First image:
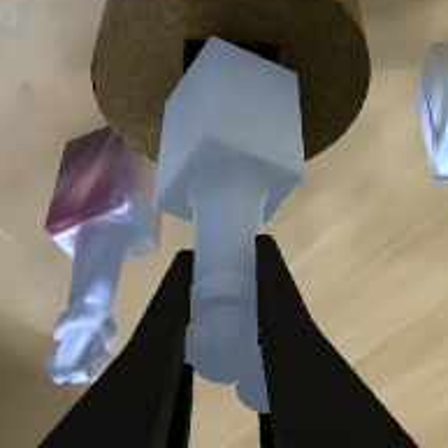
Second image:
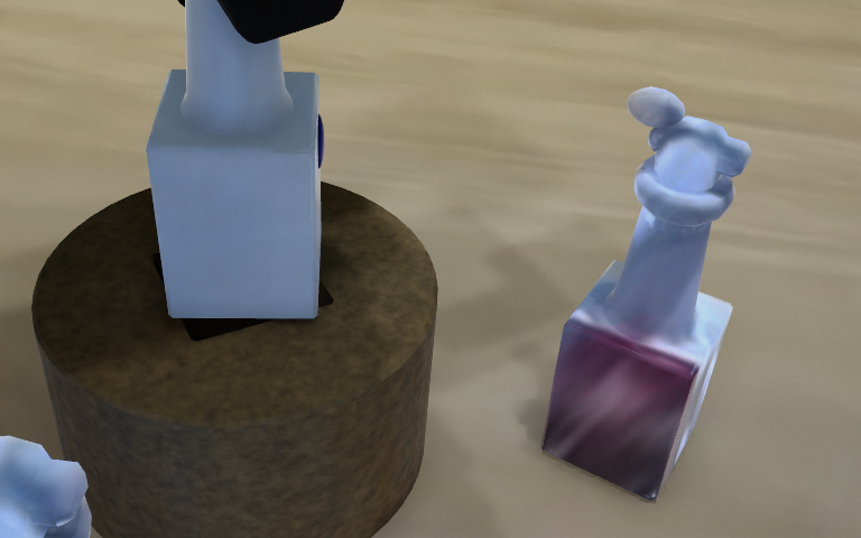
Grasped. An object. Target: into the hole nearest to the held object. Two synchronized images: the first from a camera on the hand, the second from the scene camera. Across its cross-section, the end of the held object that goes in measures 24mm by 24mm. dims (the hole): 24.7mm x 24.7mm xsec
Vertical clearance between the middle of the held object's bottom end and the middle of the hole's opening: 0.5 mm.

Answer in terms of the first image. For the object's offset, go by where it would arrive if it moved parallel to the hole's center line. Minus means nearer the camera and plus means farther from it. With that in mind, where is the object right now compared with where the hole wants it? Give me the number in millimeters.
+2 mm

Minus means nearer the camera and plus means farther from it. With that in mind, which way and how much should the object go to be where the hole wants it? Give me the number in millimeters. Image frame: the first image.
-2 mm

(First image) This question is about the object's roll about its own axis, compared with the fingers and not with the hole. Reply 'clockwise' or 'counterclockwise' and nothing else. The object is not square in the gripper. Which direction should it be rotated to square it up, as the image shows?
counterclockwise

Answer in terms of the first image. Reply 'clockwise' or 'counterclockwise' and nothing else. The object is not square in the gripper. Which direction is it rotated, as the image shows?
clockwise

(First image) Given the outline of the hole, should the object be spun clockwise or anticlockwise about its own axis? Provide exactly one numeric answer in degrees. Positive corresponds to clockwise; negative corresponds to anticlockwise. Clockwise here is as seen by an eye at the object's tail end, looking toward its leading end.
-25

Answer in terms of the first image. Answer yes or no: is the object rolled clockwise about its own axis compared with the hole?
yes

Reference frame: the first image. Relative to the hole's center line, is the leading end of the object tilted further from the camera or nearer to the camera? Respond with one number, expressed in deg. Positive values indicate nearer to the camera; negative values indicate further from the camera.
-1
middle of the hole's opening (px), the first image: (232, 81)
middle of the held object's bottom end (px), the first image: (231, 87)
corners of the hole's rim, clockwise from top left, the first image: (184, 37), (288, 44), (277, 121), (178, 116)
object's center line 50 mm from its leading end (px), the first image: (226, 262)
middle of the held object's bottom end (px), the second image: (249, 274)
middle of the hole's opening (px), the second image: (240, 278)
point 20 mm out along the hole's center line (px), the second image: (234, 181)
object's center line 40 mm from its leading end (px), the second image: (234, 64)
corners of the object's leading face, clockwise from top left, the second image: (187, 231), (321, 233), (317, 321), (168, 320)
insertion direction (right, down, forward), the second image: [-0.07, 0.78, 0.62]
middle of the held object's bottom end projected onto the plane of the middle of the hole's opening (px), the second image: (249, 276)
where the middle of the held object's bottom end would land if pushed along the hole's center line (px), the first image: (231, 85)
